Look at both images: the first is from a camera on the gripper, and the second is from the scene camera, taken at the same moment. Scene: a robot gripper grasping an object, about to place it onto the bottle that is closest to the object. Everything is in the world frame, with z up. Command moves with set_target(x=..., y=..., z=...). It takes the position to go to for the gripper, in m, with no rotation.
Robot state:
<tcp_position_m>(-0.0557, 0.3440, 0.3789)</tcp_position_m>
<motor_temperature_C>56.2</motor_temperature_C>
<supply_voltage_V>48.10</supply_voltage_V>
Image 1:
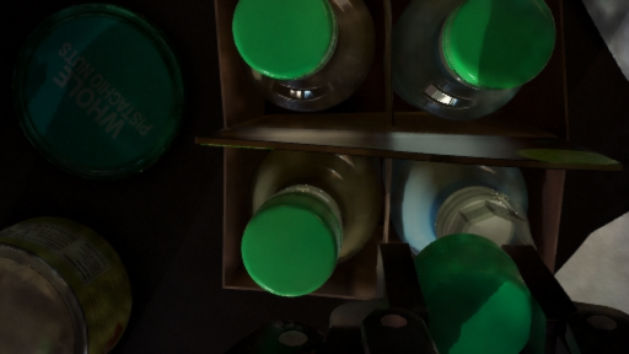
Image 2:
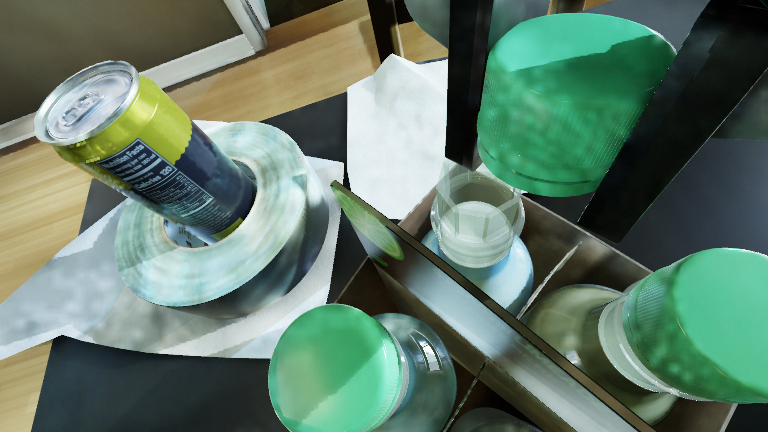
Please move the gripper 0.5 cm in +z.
set_target(x=-0.0557, y=0.3440, z=0.3839)
